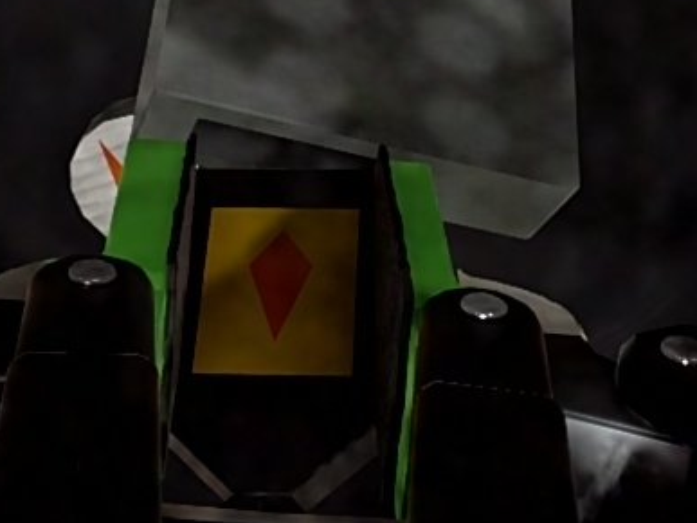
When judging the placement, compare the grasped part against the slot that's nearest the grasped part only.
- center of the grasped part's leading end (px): (291, 183)
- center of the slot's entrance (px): (299, 159)
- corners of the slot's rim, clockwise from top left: (198, 117), (416, 168), (393, 197), (181, 150)
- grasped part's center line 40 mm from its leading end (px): (266, 490)
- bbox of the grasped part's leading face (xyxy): [190, 166, 390, 199]
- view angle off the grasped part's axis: 60°
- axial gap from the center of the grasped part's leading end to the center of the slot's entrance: 10 mm
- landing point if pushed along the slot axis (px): (298, 120)
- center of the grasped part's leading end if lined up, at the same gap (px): (293, 220)
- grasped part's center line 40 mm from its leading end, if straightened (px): (260, 492)
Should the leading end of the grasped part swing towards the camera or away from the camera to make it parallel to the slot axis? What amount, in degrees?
towards, 1°
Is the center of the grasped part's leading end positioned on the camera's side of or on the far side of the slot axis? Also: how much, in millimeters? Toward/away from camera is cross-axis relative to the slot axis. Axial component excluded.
camera's side, 10 mm
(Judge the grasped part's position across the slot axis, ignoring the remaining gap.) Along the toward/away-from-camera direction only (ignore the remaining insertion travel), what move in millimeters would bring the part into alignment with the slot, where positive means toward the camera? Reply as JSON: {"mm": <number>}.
{"mm": -10}
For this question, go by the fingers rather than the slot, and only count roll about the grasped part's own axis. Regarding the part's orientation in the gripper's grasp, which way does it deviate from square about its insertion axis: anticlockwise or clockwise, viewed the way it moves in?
Anticlockwise
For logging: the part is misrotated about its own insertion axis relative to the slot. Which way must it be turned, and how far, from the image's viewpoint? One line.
clockwise 22 degrees
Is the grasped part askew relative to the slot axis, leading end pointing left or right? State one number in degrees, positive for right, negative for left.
-1
